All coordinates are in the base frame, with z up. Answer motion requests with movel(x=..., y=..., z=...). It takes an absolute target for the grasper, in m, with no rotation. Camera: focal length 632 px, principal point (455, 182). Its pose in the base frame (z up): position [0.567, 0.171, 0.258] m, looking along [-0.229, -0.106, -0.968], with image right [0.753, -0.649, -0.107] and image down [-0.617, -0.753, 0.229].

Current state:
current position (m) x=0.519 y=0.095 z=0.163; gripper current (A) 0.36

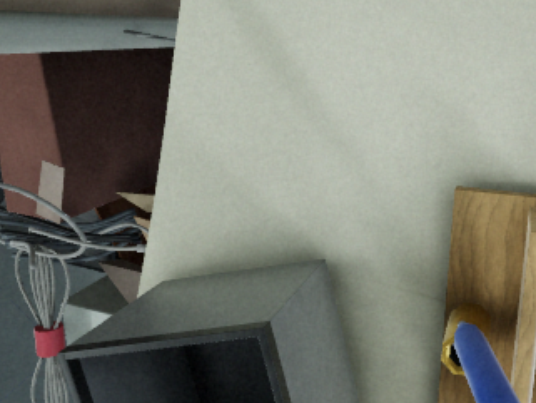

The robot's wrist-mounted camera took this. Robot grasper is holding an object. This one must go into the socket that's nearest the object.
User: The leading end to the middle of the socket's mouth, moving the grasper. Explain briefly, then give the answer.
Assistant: Now at x=0.519 y=0.095 z=0.163
Move by x=-0.009 y=-0.011 z=-0.004
x: 0.519 - 0.009 = 0.510
y: 0.095 - 0.011 = 0.084
z: 0.163 - 0.004 = 0.159
=> movel(x=0.510, y=0.084, z=0.159)

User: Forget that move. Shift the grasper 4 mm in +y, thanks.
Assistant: movel(x=0.519, y=0.099, z=0.163)
